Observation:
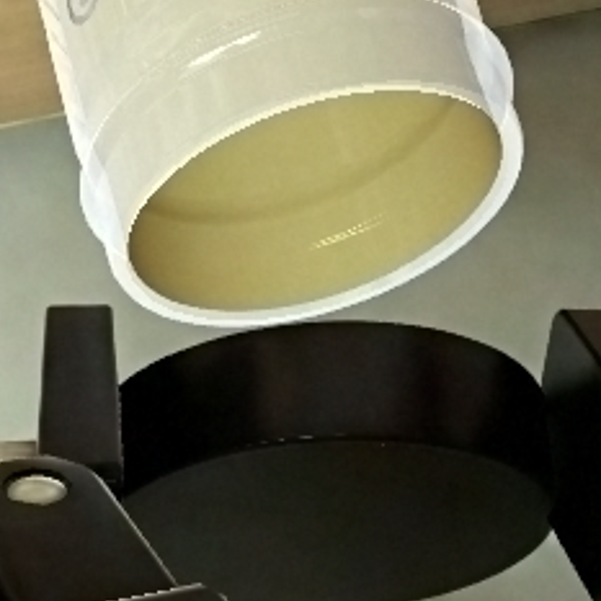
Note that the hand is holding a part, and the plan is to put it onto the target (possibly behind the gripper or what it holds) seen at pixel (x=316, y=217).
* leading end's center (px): (313,433)
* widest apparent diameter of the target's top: 437 px
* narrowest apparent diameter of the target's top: 217 px
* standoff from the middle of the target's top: 16.9 mm
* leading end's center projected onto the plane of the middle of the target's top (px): (274,306)
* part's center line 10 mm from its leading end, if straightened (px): (337,513)
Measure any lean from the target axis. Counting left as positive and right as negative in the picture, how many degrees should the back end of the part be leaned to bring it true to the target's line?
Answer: -11°
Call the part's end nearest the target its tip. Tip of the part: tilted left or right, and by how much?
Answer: Right by 11°
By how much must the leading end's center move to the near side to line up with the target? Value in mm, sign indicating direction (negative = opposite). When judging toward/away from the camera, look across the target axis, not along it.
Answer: +16.6
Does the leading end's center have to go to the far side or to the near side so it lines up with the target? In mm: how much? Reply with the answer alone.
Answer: near side, 16.6 mm
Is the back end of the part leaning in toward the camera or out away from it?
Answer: toward
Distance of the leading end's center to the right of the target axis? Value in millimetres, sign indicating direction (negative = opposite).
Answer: -7.4
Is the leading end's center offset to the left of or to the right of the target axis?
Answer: left
